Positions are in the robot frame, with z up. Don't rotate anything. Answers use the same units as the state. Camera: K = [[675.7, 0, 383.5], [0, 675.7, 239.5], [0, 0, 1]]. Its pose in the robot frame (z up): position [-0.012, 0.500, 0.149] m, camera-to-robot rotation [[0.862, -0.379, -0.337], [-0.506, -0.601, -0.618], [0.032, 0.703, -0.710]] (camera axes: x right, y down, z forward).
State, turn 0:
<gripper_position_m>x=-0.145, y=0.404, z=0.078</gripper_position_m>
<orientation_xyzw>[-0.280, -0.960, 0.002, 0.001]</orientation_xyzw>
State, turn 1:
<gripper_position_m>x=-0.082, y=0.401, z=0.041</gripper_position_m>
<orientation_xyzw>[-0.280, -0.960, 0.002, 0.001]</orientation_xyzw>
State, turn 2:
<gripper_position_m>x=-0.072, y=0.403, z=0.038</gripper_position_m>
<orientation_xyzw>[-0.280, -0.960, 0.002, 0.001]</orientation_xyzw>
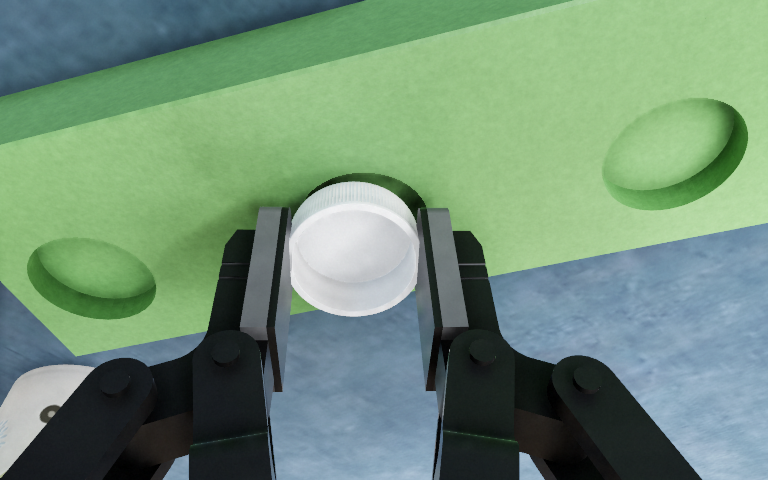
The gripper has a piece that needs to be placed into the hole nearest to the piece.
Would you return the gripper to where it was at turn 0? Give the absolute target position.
x=-0.145, y=0.404, z=0.078
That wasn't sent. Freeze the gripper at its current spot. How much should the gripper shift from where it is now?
x=0.000, y=0.000, z=0.000
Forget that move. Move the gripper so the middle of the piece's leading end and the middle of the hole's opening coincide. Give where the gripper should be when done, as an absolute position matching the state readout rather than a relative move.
x=-0.070, y=0.402, z=0.035
